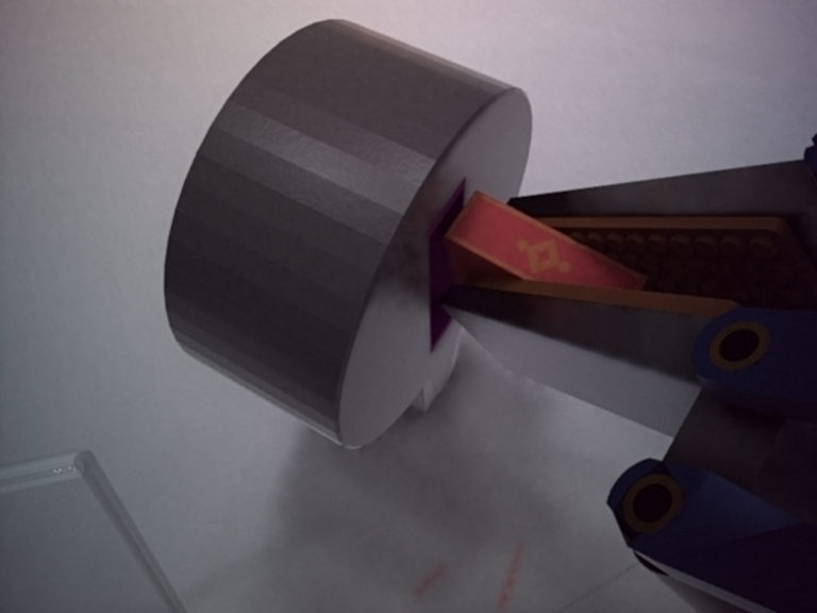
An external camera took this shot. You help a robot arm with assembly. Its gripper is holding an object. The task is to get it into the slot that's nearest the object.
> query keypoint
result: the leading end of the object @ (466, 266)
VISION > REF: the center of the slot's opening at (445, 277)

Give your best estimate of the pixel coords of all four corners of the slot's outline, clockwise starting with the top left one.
(463, 187), (457, 307), (431, 348), (429, 237)
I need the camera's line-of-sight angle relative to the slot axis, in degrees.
76
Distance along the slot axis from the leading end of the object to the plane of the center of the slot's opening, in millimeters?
3.3 mm
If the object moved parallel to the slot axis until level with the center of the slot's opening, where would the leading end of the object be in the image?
(451, 259)
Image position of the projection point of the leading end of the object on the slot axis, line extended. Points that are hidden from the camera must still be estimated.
(460, 284)
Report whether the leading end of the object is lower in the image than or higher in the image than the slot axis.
Higher
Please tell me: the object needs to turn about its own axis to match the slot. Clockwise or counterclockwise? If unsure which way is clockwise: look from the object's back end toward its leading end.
Clockwise
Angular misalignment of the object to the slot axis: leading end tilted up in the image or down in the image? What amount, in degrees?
3° up
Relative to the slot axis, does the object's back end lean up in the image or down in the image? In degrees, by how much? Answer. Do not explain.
3° down
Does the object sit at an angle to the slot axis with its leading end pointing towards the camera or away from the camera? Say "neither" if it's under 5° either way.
neither
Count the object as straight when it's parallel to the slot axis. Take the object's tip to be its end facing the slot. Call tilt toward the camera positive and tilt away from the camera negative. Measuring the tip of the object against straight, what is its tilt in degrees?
-3°
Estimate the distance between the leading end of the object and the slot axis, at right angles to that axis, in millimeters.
4.5
